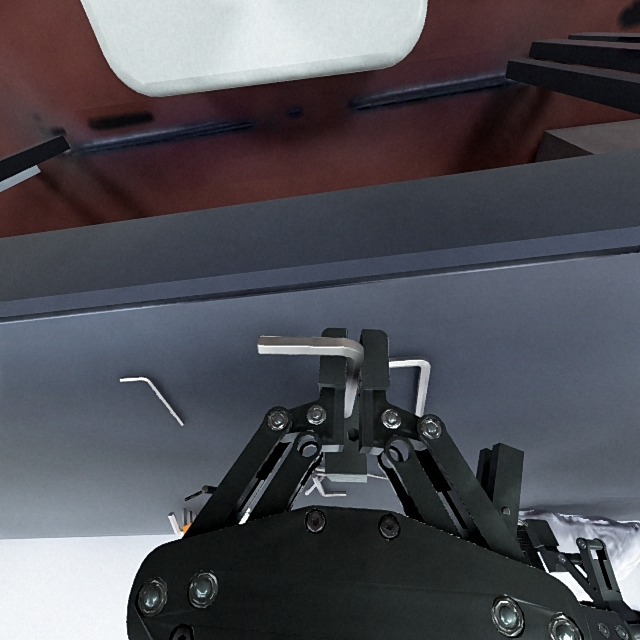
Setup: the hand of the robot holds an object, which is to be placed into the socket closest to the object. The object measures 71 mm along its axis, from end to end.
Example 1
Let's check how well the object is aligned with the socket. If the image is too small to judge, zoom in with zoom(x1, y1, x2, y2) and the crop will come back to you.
zoom(310, 350, 410, 450)
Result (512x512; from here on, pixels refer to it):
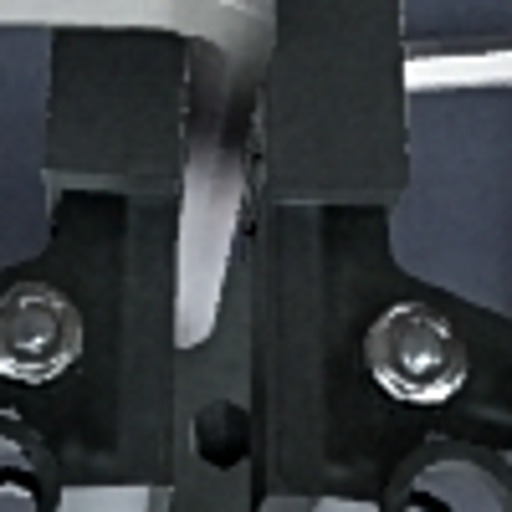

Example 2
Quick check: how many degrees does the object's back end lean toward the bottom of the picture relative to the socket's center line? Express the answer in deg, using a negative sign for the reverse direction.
1

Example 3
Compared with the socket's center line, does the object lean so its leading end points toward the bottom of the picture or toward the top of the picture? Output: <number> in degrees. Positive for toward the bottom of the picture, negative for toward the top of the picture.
-1

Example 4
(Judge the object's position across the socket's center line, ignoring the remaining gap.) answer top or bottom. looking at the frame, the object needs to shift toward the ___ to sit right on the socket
bottom

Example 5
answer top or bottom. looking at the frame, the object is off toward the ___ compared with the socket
top

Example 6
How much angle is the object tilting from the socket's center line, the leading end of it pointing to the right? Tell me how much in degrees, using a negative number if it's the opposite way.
-5

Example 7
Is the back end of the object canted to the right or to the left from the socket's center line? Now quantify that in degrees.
Right, 5°

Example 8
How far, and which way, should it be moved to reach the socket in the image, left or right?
2.5 mm right
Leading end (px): (183, 319)
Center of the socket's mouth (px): (222, 433)
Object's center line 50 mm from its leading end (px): (216, 114)
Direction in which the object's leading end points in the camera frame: [0.03, 0.50, 0.86]
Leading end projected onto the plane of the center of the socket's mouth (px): (196, 394)
